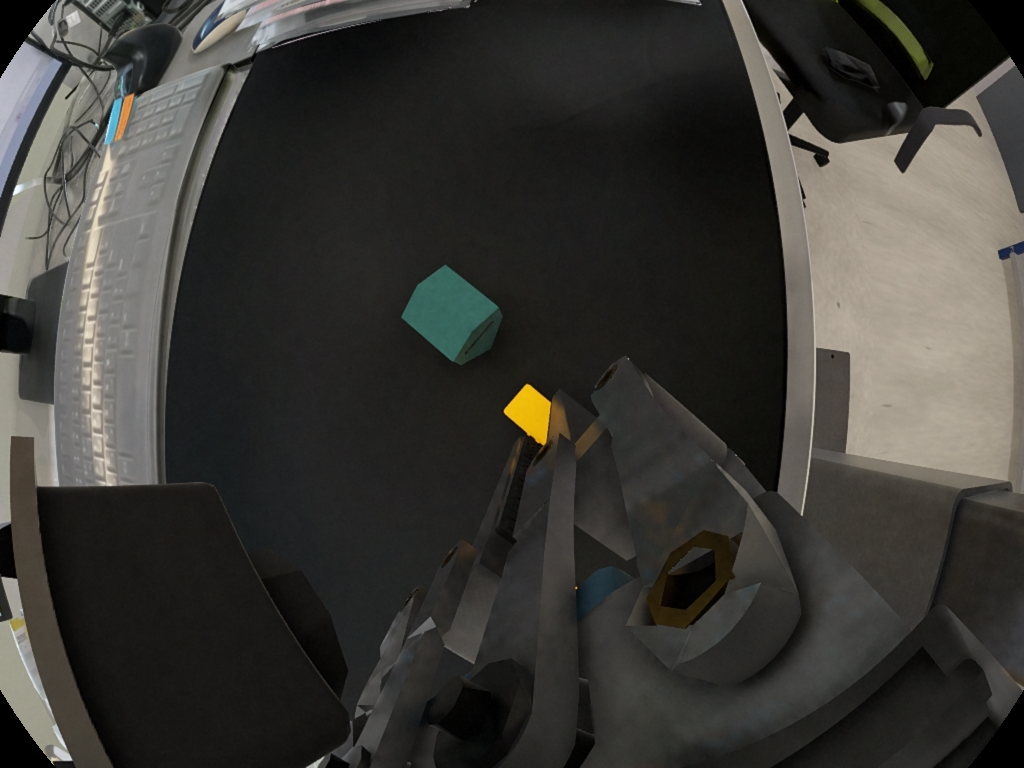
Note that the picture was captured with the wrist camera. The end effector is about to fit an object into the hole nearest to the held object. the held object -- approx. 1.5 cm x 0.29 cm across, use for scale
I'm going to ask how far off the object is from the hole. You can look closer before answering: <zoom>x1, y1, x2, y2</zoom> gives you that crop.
<zoom>410, 300, 600, 490</zoom>
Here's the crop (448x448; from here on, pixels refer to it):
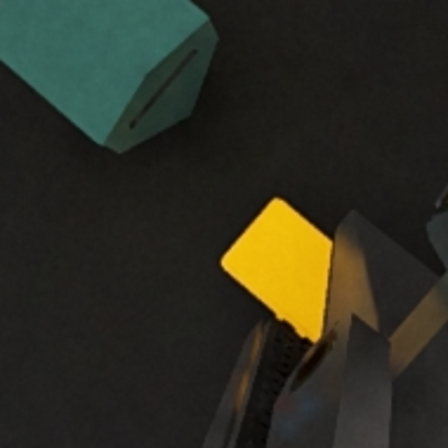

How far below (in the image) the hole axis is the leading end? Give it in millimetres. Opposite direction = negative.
9
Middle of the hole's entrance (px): (162, 88)
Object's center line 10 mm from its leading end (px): (293, 267)
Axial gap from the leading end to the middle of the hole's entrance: 26 mm
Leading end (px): (247, 229)

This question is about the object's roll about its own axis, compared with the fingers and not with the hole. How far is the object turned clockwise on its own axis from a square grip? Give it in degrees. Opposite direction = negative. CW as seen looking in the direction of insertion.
20
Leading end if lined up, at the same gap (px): (281, 188)

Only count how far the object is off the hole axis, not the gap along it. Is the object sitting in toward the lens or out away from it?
out

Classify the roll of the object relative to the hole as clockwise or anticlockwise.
Clockwise

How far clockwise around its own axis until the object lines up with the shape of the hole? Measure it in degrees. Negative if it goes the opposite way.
-8
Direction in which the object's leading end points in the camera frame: [-0.76, -0.64, 0.14]
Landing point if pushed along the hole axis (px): (132, 131)
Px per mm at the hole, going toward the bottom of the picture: 5.9
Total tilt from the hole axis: 3°
